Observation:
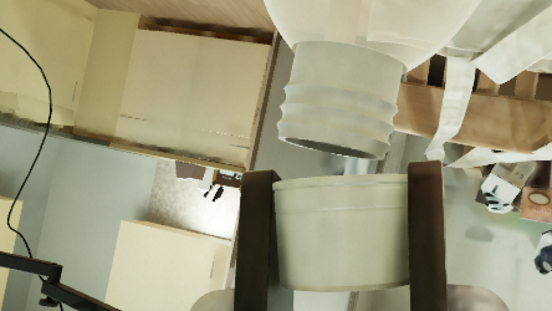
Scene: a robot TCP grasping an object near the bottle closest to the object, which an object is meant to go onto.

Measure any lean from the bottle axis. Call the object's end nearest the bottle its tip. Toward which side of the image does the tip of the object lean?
Left
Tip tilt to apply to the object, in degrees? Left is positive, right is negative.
-14°
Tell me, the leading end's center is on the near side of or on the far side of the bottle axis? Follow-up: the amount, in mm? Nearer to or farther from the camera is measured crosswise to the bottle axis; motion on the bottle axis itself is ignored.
Can't tell exactly from this view: probably between 5.0 mm to the near side and 8.0 mm to the far side. A closer look or another angle would help.
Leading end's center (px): (343, 180)
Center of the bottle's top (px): (330, 148)
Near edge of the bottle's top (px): (331, 143)
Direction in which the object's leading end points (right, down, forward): [-0.05, -1.00, 0.03]
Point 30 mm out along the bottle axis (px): (304, 276)
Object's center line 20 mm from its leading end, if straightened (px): (325, 266)
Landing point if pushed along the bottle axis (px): (349, 151)
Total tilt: 14°
